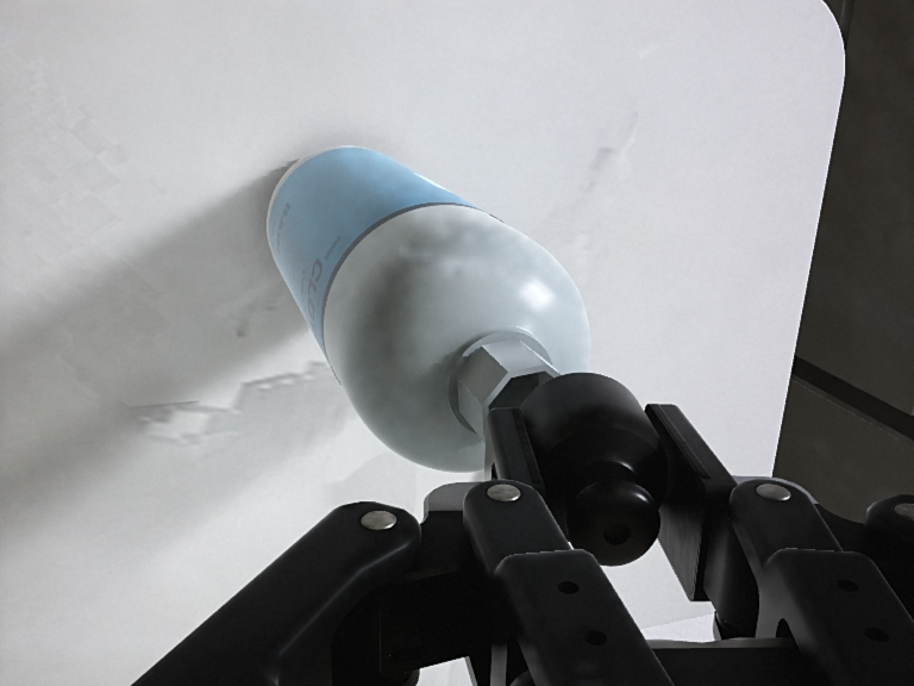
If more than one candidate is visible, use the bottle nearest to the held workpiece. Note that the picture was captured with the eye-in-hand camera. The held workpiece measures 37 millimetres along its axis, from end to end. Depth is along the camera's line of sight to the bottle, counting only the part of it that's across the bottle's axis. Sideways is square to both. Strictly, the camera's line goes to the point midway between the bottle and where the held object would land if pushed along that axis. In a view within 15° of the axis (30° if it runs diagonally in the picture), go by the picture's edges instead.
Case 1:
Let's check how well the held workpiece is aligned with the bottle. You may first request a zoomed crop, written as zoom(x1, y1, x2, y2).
zoom(340, 210, 720, 590)
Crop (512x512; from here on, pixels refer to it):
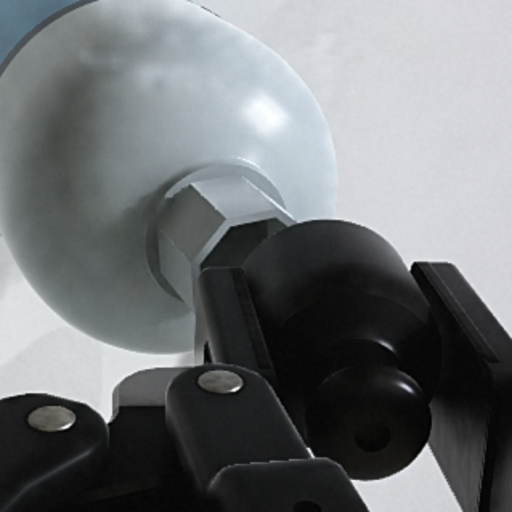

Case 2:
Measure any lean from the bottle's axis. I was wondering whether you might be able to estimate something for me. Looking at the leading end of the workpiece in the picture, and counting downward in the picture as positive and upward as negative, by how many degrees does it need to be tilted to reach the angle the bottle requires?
+12.0°

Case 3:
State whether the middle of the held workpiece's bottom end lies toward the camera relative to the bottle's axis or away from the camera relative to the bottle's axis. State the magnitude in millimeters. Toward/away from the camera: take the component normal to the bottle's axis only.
5.3 mm away

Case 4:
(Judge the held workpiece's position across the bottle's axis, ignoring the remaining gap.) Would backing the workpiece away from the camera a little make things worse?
Yes

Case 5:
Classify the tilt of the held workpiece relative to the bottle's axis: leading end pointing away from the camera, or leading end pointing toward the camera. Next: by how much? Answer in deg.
10.5° away

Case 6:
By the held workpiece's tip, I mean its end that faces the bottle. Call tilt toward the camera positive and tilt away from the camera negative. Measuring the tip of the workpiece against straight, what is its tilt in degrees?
-10.5°

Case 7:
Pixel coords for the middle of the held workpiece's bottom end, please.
(318, 299)

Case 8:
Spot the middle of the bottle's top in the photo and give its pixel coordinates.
(255, 274)

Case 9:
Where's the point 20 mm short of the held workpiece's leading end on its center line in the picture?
(345, 367)

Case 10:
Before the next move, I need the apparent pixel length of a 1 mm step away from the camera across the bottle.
5.3

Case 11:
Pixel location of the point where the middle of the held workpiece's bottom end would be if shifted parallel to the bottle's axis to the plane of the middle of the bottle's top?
(293, 275)

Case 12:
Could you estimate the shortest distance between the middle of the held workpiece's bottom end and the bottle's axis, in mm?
6.7
